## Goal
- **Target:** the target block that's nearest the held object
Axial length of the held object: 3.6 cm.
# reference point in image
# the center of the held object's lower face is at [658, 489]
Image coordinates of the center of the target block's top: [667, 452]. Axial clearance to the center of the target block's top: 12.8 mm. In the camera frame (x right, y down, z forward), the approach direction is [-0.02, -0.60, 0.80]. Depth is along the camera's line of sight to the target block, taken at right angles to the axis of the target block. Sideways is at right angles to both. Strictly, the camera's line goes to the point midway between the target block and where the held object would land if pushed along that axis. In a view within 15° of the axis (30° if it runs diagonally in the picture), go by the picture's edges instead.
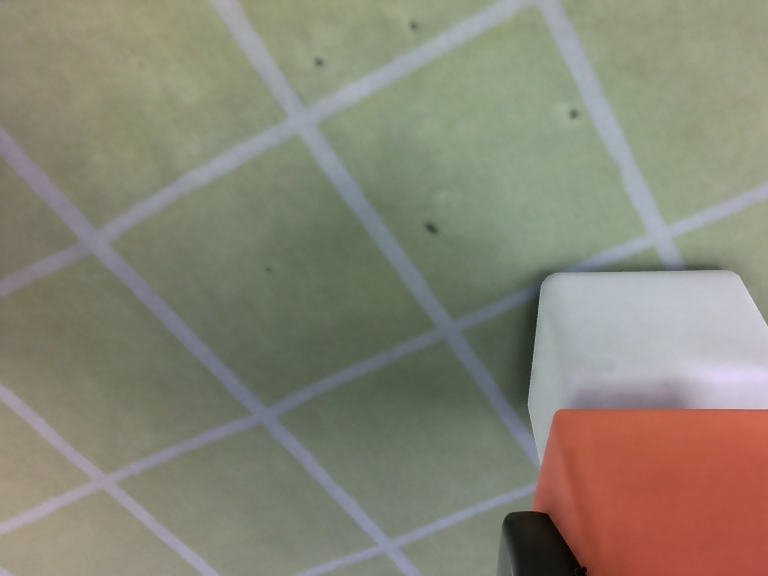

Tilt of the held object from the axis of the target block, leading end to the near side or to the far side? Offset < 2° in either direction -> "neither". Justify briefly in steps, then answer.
Leading end at [658, 489]
10 mm back along its center line: [678, 552]
If it were straight, that would be at [678, 548]
The difference has a component of 3.6 px to the far side
At about 4.66 px/mm, that's 3.6 / 4.66 = 0.8 mm
Its tail end leans asin(0.8 / 10) = 5° that way, so its leading end points to the near side
So: Near side
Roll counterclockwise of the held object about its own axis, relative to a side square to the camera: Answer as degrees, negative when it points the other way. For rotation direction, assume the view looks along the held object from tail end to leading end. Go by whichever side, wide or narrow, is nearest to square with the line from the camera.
-23
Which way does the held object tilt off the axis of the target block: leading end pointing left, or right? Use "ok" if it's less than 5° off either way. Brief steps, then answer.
Leading end at [658, 489]
10 mm back along its center line: [678, 552]
If it were straight, that would be at [678, 548]
The difference has a component of 1.5 px left
At about 7.83 px/mm, that's 1.5 / 7.83 = 0.2 mm
Its tail end leans asin(0.2 / 10) = 1° that way, so its leading end points right
So: ok
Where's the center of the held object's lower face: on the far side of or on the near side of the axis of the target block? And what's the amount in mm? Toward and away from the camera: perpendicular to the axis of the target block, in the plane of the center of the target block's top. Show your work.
Leading end at [658, 489], target block at [667, 452]
Gap along the axis ≈ 12.8 mm
Pushed straight on, it lands at [636, 423]
Its miss has a component of 36.1 px to the near side
Scale that way ≈ 4.45 px/mm
Offset = 36.1 / 4.45 = 8.1 mm
So: 8.1 mm to the near side
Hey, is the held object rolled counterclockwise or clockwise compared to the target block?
Clockwise
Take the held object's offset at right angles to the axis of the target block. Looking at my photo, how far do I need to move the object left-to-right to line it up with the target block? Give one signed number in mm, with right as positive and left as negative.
+2.9 mm
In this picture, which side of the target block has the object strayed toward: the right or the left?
It has strayed toward the left.
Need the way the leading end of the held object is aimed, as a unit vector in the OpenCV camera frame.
[-0.03, -0.66, 0.75]
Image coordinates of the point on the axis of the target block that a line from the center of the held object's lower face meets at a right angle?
[691, 518]
